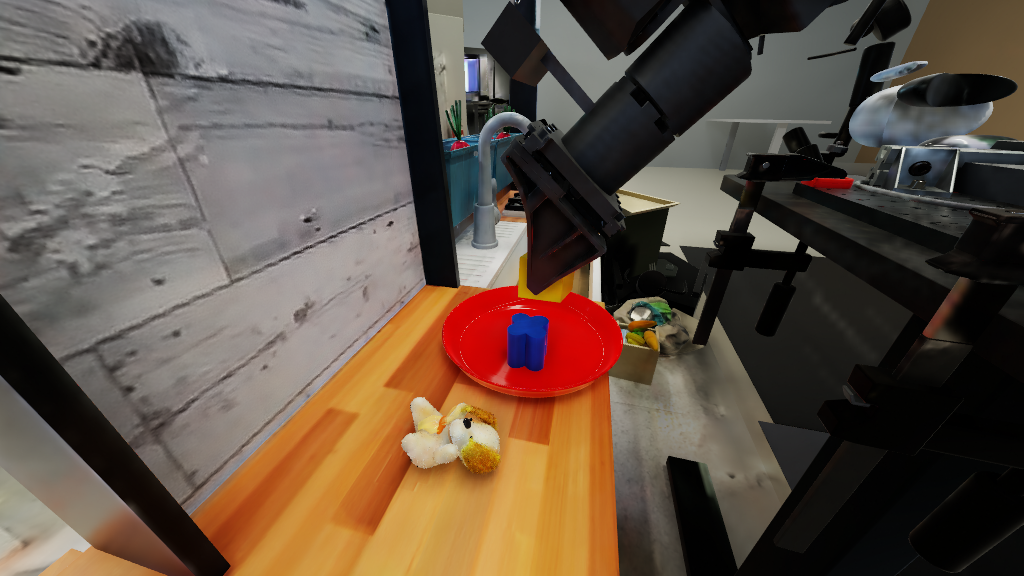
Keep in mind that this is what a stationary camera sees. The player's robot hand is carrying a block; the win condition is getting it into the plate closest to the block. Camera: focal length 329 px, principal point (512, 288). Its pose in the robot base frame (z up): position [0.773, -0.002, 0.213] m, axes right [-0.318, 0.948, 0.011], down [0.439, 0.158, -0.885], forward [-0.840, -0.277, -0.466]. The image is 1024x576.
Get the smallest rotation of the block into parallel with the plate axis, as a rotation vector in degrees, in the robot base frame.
[1, -1, 0]
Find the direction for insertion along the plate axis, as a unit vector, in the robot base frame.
[0.00, 0.00, -1.00]
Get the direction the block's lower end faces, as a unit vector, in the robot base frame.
[-0.01, -0.02, -1.00]
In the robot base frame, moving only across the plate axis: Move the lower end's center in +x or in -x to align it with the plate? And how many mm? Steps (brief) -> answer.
Move right ≈ -12.3 mm, along [-0.22, 0.98, 0.00]
Move away from the camera ≈ 11.1 mm, along [-0.98, -0.22, 0.00]
x: -12.3 × -0.22 + 11.1 × -0.98 = -8.2 mm
Answer: -x, 8.2 mm
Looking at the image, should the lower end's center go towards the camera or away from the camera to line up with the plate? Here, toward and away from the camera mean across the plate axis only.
Away
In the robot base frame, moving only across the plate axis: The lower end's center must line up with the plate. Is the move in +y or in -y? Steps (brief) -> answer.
Move right ≈ -12.3 mm, along [-0.22, 0.98, 0.00]
Move away from the camera ≈ 11.1 mm, along [-0.98, -0.22, 0.00]
y: -12.3 × 0.98 + 11.1 × -0.22 = -14.5 mm
Answer: -y
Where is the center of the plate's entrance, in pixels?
(531, 325)
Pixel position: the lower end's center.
(545, 293)
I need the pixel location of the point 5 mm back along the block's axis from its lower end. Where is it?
(546, 288)
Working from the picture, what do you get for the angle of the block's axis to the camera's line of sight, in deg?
60 degrees
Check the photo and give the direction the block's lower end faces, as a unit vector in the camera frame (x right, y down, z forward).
[-0.02, 0.88, 0.48]
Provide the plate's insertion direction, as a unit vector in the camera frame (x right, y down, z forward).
[-0.01, 0.88, 0.47]
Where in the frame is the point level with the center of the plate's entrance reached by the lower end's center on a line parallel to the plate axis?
(543, 332)
